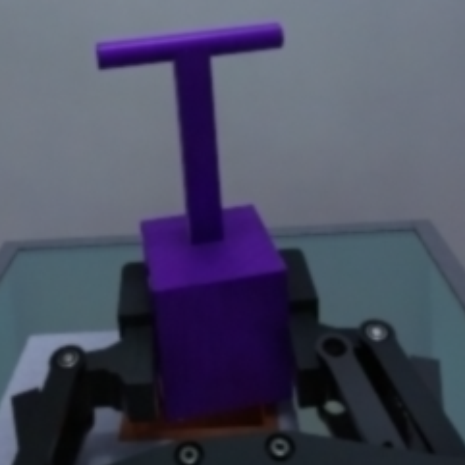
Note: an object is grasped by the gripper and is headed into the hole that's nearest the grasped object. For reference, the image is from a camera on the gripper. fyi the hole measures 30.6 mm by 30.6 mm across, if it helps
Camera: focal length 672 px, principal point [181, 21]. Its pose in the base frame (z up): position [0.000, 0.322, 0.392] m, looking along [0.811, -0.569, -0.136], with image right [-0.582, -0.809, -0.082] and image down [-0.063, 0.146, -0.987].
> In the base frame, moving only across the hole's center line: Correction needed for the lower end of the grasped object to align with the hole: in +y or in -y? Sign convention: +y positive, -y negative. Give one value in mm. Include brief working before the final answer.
Move right ≈ -4.9 mm, along [-0.57, -0.82, 0.00]
Move away from the camera ≈ -0.1 mm, along [0.82, -0.57, 0.00]
y: -4.9 × -0.82 + -0.1 × -0.57 = 4.1 mm
Answer: 4.1
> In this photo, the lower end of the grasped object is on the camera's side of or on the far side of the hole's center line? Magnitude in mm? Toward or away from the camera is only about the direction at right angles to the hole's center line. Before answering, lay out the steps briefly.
Leading end at [217, 364], hole at [199, 383]
Gap along the axis ≈ 4.7 mm
Pushed straight in, it lands at [219, 381]
Its miss has a component of 0.2 px away from the camera
Scale that way ≈ 2.68 px/mm
Offset = 0.2 / 2.68 = 0.1 mm
Answer: 0.1 mm to the far side
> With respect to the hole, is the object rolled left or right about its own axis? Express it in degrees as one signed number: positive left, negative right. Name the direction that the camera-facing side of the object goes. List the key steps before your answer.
Across its leading end, its midline runs from [158, 375] to [275, 354]
Matched to the hole, that would run from [157, 367] to [277, 361]
So it's rolled about 10° right
Answer: -10
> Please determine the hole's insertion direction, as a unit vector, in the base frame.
[0.00, 0.00, -1.00]
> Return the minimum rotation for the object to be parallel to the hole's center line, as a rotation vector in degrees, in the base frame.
[3, 4, 0]
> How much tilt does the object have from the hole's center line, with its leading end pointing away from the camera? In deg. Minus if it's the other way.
5
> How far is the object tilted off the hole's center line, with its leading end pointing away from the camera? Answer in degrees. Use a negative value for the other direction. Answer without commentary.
5
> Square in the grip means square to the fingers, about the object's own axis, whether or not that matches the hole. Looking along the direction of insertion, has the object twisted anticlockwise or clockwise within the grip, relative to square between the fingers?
anticlockwise
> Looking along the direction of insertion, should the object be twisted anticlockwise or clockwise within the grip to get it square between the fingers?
clockwise
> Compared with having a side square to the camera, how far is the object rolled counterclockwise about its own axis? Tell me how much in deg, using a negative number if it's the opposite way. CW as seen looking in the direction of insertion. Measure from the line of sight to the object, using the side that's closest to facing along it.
8
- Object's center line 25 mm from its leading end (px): [210, 276]
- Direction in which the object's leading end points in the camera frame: [0.08, 0.97, 0.23]
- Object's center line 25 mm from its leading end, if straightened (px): [209, 270]
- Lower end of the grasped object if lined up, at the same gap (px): [198, 366]
